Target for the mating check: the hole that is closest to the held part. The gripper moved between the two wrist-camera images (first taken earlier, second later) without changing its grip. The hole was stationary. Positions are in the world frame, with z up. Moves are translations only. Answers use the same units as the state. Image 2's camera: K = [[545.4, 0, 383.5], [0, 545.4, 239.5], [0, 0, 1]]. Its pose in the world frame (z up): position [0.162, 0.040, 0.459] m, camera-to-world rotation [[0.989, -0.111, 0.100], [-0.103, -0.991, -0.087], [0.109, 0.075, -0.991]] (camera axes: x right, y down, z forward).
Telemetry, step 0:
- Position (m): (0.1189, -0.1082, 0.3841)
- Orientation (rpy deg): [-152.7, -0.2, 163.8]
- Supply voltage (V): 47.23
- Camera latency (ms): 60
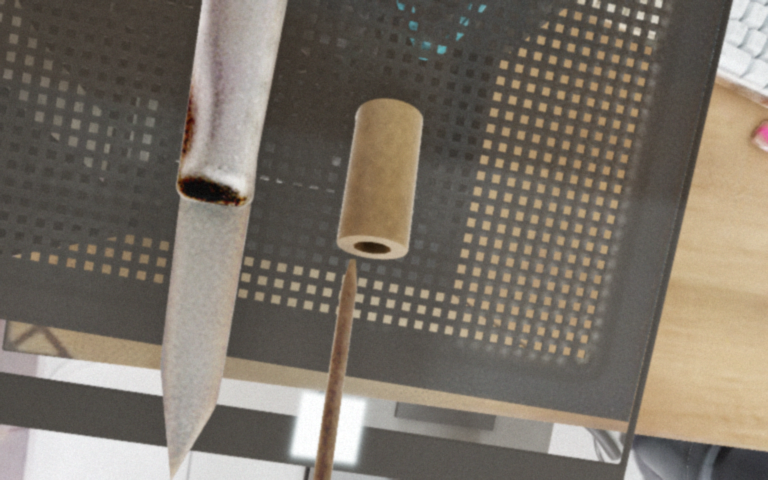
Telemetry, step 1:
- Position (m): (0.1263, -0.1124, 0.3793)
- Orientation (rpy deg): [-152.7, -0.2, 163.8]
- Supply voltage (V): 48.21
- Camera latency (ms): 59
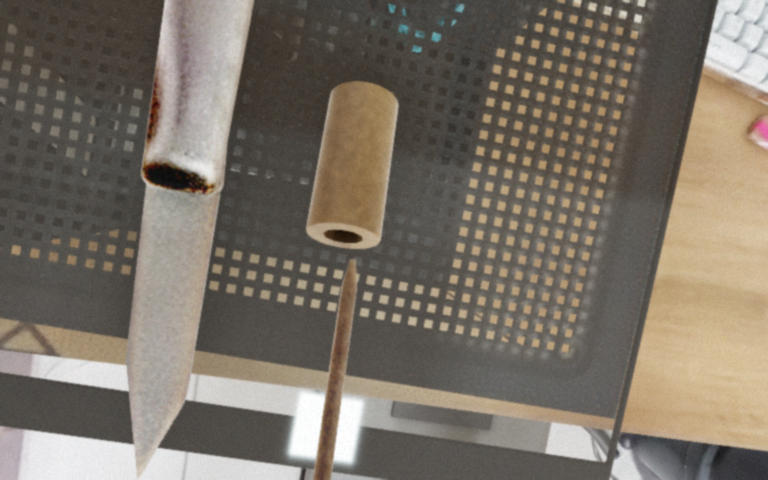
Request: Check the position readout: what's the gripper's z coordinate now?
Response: 0.3793
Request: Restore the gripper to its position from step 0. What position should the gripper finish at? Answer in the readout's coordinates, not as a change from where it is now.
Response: (0.1189, -0.1082, 0.3841)
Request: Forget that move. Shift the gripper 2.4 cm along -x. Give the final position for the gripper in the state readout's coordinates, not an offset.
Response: (0.1023, -0.1124, 0.3793)
